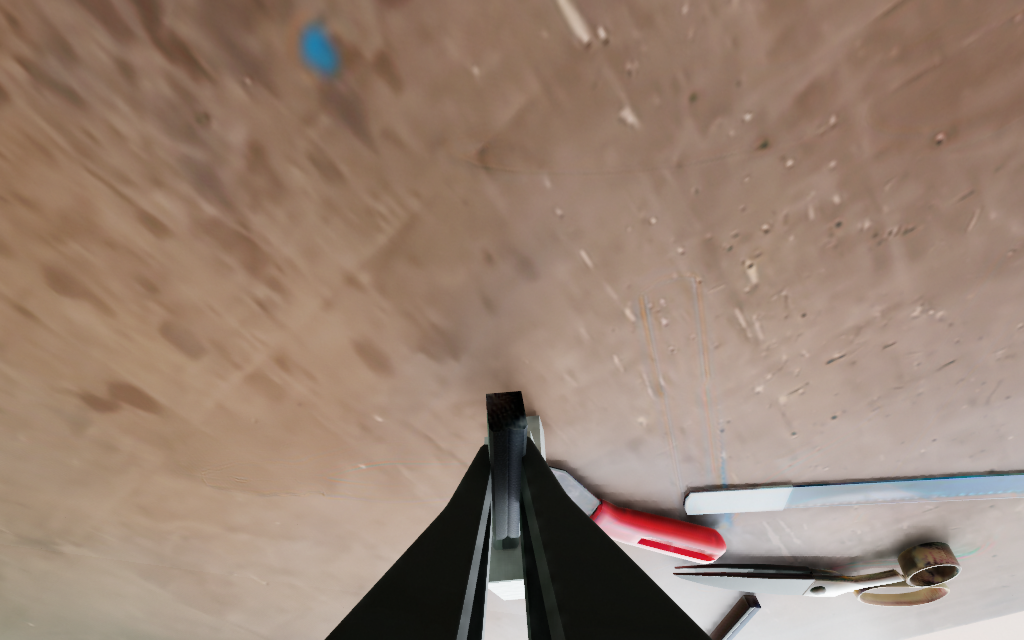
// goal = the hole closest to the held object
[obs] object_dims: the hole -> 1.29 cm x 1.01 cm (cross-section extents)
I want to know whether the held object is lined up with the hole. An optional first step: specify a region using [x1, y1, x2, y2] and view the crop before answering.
[410, 440, 570, 600]
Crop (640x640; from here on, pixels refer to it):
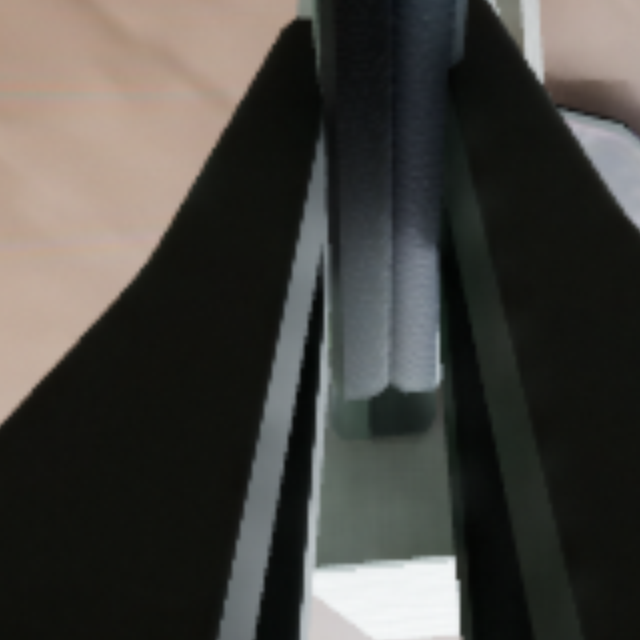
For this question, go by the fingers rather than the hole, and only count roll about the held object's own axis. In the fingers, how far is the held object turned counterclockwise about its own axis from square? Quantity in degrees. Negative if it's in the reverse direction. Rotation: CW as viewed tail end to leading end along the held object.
6
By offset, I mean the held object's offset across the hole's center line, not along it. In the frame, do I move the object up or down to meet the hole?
up
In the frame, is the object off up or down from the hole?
down
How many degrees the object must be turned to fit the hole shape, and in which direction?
5° clockwise
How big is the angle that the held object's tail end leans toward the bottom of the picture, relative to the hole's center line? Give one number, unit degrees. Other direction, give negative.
-7
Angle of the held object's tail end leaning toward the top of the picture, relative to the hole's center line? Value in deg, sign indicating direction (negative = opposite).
7
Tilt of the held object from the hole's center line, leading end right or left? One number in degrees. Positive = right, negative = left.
-12
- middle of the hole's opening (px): (381, 360)
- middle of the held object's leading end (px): (382, 320)
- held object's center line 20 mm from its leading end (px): (383, 202)
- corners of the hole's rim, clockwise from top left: (330, 293), (430, 282), (437, 432), (331, 442)
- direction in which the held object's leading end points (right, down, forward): [-0.02, 0.79, 0.62]
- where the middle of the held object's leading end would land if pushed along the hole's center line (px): (426, 386)
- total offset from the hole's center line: 5.0 mm
